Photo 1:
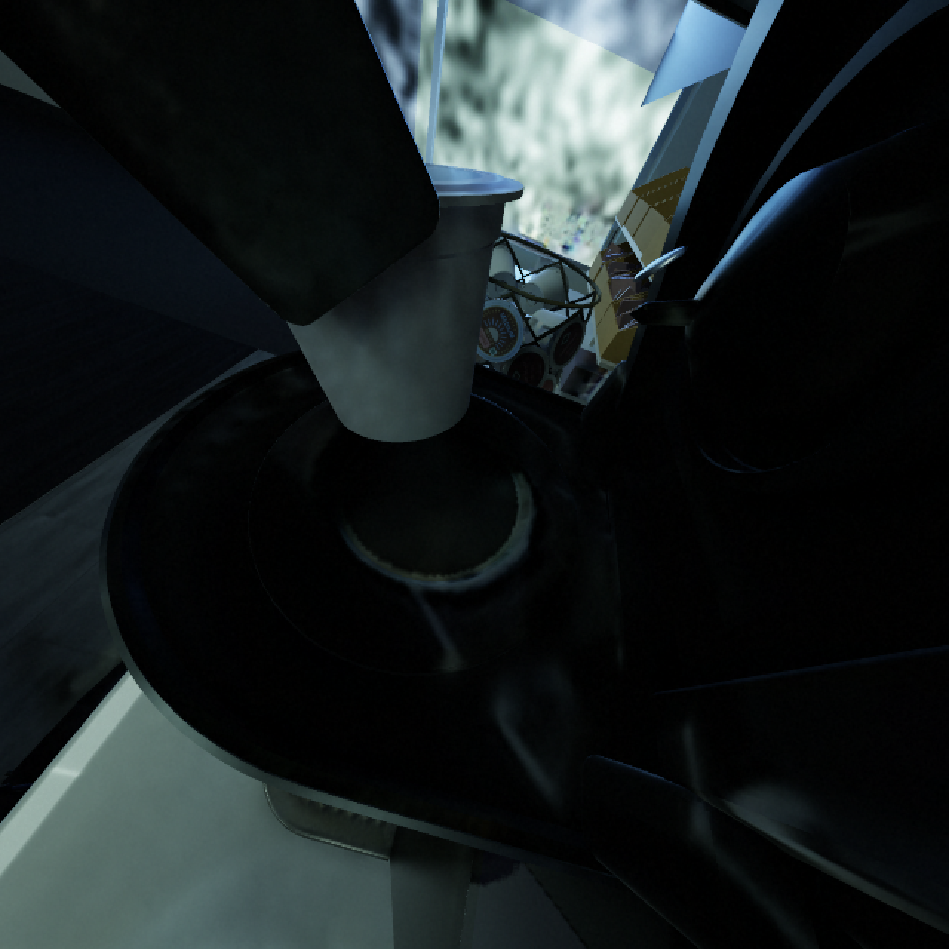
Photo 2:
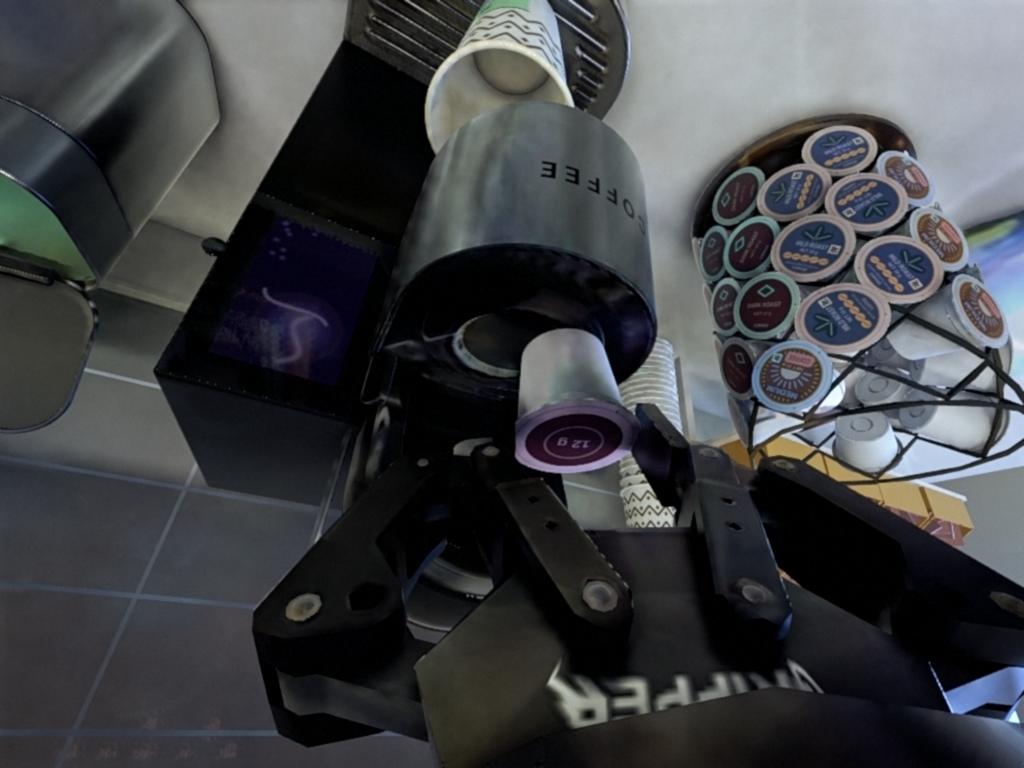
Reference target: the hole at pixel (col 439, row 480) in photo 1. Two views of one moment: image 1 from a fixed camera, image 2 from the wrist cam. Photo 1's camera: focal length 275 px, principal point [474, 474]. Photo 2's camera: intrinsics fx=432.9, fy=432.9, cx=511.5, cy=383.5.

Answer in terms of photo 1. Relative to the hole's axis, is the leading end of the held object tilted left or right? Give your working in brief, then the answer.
Leading end at [404, 399]
30 mm back along its center line: [384, 272]
If it were straight, that would be at [414, 281]
The difference has a component of 32.5 px left
At about 5.33 px/mm, that's 32.5 / 5.33 = 6.1 mm
Its back end leans asin(6.1 / 30) = 12° that way, so its leading end points right
So: Right
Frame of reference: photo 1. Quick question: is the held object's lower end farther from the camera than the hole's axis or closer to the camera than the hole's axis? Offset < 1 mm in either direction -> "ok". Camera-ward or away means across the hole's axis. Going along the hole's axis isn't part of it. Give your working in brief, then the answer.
Photo 1: leading end at [404, 399], hole at [439, 480]
Photo 2: leading end at [562, 357], hole at [512, 350]
Let g be the gap along the axis, d the offset away from photo 1's camera, and s the offset to the right in photo 1
s ≈ -12.7 mm
In photo 1 it looks 19.6 mm out along the axis: 0.57 g + 0.81 d + 0.12 s = 19.6
In photo 2 it looks 1.1 mm out along the axis: 0.83 g + 0.1 d + 0.54 s = 1.1
Solving: g = 7.0 mm, d = 21.1 mm
So: Farther
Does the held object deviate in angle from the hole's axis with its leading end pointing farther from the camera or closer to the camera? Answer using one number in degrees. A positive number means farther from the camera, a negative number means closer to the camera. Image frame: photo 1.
-3
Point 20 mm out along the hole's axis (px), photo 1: [454, 428]
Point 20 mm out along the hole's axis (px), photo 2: [508, 386]
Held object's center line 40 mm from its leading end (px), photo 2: [572, 432]
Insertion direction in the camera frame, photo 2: [0.08, -0.87, 0.49]
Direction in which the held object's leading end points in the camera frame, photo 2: [-0.02, -0.77, 0.64]
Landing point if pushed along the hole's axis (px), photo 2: [563, 344]
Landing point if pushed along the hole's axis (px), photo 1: [403, 417]
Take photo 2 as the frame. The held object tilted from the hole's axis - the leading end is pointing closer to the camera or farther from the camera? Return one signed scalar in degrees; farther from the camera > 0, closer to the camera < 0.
11
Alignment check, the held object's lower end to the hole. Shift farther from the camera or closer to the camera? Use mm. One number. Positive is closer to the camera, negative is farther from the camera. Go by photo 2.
-7.2
